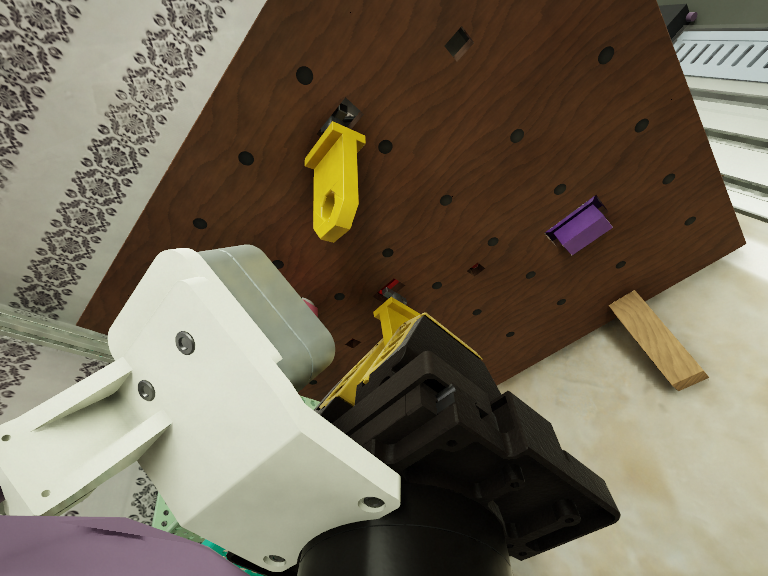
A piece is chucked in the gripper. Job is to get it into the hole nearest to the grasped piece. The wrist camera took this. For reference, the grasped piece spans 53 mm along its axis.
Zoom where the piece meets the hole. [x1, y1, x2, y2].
[350, 240, 450, 340]
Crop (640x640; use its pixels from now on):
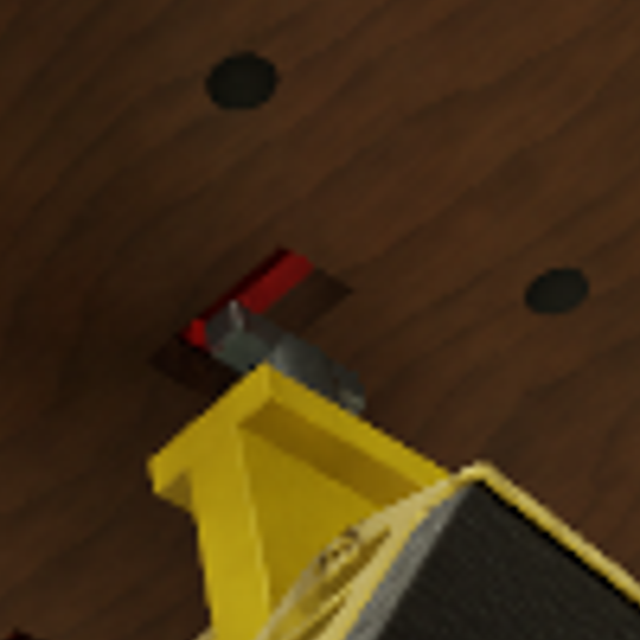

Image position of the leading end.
(283, 350)

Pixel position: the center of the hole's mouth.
(247, 325)

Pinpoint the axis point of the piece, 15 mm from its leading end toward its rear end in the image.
(309, 472)

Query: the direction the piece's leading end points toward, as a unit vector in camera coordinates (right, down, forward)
[-0.12, -0.67, 0.74]

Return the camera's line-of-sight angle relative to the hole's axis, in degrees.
45.8

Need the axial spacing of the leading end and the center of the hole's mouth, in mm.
4.0

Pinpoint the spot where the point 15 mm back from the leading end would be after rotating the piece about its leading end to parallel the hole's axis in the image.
(310, 477)

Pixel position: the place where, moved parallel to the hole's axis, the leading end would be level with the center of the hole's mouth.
(276, 318)

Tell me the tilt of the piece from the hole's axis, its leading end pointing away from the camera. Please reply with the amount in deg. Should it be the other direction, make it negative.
+2.5
